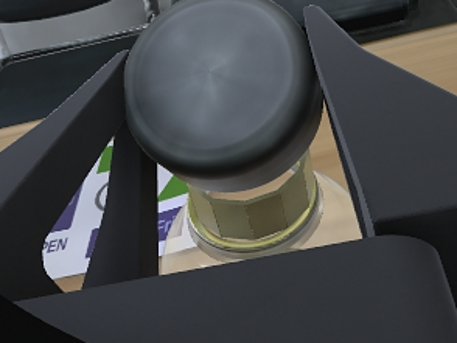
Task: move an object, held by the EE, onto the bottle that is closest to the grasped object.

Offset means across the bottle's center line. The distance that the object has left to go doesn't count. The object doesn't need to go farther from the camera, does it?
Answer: Yes, it does.
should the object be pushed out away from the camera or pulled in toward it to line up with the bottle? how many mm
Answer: pushed out away from the camera, 14.7 mm
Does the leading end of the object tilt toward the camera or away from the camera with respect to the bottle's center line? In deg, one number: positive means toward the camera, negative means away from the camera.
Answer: -29
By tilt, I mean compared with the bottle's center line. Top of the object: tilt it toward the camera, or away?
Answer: Away
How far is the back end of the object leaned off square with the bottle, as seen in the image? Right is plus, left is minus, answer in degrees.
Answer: -9°
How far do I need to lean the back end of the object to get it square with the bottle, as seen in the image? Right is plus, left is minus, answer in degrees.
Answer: 9°
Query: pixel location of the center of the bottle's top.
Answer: [244, 154]
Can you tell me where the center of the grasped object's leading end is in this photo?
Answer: [232, 101]
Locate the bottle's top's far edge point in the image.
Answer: [234, 114]
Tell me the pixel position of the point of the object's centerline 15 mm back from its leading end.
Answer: [214, 77]
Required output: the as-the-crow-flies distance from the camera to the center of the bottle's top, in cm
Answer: 16.8 cm
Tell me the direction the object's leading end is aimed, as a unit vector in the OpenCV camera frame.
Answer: [0.23, 0.39, 0.89]
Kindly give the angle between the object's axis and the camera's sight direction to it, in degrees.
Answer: 24°
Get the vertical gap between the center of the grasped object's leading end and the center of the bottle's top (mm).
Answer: 31.0 mm
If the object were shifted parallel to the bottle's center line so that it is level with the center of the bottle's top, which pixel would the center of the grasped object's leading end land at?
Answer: [255, 192]
